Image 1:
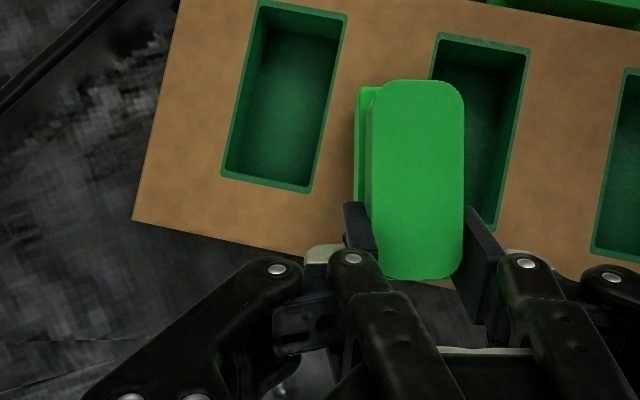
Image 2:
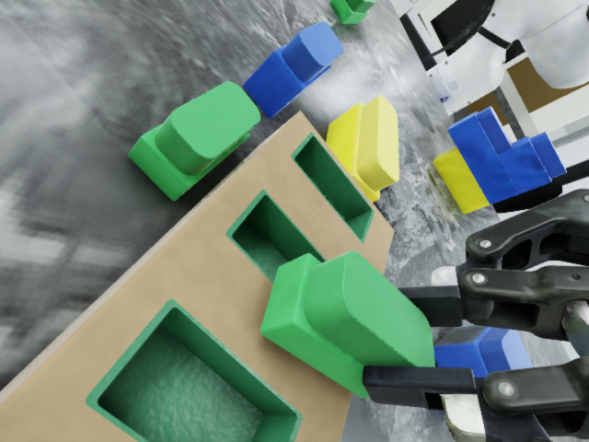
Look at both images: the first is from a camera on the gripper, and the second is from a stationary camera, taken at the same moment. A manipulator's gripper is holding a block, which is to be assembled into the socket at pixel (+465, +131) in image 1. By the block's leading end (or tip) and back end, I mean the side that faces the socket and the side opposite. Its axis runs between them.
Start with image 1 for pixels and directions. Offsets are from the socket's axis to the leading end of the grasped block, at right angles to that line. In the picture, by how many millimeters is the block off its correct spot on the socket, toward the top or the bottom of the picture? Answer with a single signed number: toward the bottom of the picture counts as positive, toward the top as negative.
+20.4 mm

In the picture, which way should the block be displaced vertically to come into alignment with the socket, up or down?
Up

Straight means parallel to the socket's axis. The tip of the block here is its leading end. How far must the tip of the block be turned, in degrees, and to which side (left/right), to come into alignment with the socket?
4 degrees, right

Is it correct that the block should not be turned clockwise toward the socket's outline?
No

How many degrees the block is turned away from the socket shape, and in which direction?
11° counterclockwise

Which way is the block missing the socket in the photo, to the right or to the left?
It's missing it to the left.
